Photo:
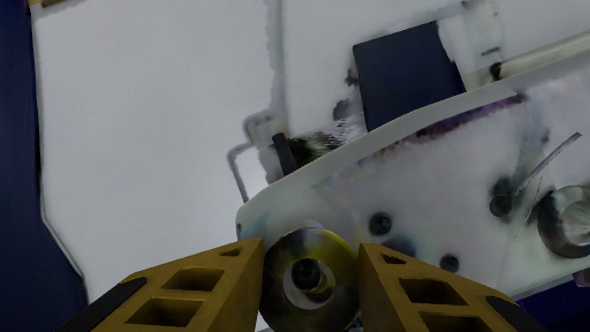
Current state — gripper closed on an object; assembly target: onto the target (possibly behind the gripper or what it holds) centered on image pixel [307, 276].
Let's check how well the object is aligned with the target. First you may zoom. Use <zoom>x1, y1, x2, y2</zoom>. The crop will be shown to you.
<zoom>200, 152, 380, 332</zoom>
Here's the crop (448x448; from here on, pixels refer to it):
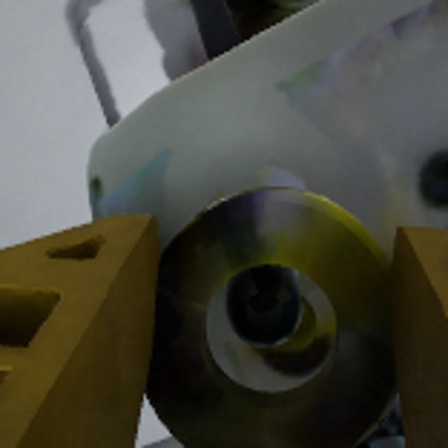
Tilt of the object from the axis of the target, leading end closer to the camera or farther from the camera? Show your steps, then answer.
If it were straight, the object would be seen about 23° from end-on
It's seen about 18° from end-on
Its tail end leans 23 - 18 = 5° closer to the camera, so its leading end points farther from the camera
Answer: farther
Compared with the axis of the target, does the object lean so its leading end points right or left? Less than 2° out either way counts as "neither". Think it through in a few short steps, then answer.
Leading end at x=268, y=321
10 mm back along its center line: x=265, y=348
If it were straight, that would be at x=272, y=355
The difference has a component of 5.9 px left
At about 8.18 px/mm, that's 5.9 / 8.18 = 0.7 mm
Its tail end leans asin(0.7 / 10) = 4° that way, so its leading end points right
Answer: right
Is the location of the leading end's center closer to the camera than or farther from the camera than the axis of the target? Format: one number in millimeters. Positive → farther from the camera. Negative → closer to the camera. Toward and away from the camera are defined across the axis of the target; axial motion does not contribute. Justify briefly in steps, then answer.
Leading end at x=268, y=321, target at x=265, y=310
Gap along the axis ≈ 4.2 mm
Pushed straight on, it lands at x=266, y=308
Its miss has a component of 1.5 px closer to the camera
Scale that way ≈ 6.99 px/mm
Offset = 1.5 / 6.99 = 0.2 mm
Answer: -0.2
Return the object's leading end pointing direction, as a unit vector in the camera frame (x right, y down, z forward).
[0.07, 0.07, 1.00]
